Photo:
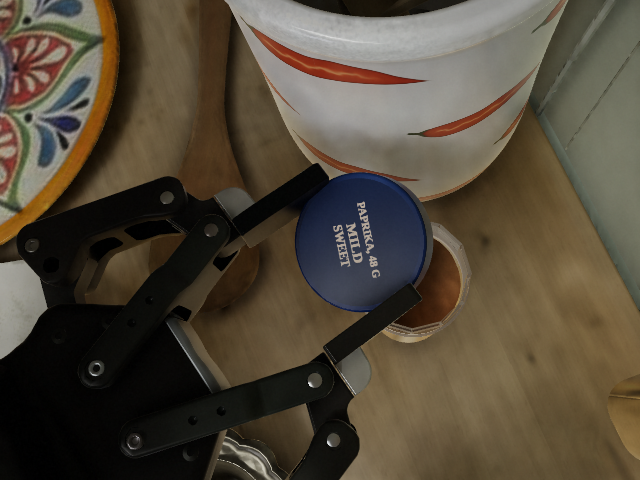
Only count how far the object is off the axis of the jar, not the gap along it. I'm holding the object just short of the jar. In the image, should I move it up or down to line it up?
down
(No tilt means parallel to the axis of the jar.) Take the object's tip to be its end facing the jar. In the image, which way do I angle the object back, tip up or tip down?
Tip down
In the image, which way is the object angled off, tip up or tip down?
Tip up
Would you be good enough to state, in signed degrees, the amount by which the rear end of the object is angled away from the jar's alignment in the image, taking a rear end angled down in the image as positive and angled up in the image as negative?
+13.8°
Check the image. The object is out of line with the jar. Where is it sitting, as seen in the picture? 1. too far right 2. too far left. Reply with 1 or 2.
2
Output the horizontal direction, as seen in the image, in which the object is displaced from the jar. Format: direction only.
left
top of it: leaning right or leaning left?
left
